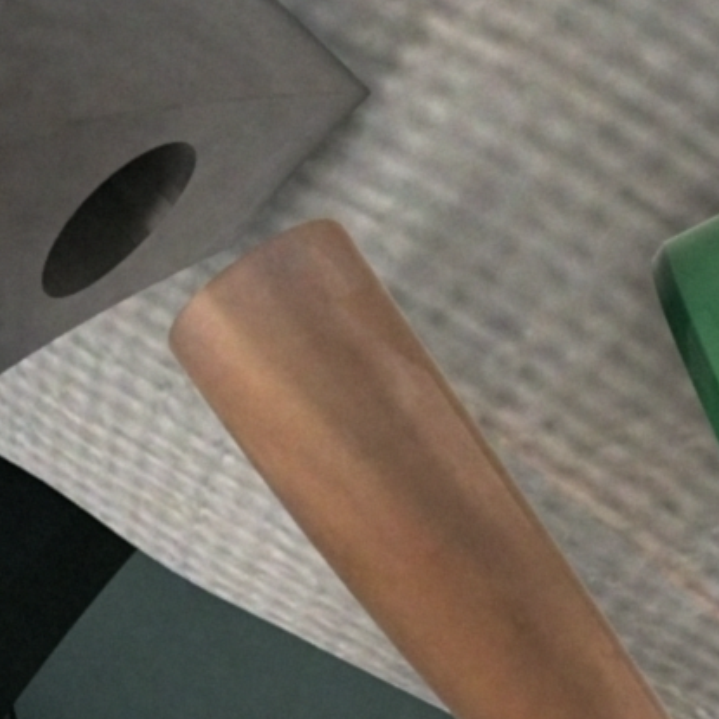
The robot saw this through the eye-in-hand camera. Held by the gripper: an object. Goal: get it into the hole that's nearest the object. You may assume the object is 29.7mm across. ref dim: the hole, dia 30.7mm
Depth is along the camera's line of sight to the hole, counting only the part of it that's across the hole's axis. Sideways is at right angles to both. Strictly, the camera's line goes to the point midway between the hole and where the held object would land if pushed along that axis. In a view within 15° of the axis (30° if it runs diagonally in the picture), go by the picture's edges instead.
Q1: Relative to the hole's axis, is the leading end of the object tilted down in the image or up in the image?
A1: Up
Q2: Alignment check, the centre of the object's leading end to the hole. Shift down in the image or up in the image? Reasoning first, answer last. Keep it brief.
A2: Leading end at (249, 277), hole at (119, 221)
Gap along the axis ≈ 23.1 mm
Pushed straight in, it lands at (150, 174)
Its miss has a component of 54.3 px up in the image
Scale that way ≈ 6.98 px/mm
Offset = 54.3 / 6.98 = 7.8 mm
=> Down
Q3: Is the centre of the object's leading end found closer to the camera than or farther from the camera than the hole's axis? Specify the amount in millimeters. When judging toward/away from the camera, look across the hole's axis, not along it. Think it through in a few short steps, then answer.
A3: Leading end at (249, 277), hole at (119, 221)
Gap along the axis ≈ 23.1 mm
Pushed straight in, it lands at (150, 174)
Its miss has a component of 11.7 px closer to the camera
Scale that way ≈ 2.41 px/mm
Offset = 11.7 / 2.41 = 4.9 mm
=> 4.9 mm closer
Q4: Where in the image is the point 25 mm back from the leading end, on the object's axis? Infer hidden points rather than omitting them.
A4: (345, 416)
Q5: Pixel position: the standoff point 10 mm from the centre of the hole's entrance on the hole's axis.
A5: (159, 262)
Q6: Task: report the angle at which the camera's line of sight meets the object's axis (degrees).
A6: 77
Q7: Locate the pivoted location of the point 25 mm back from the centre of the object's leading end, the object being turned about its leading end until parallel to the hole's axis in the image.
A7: (365, 398)
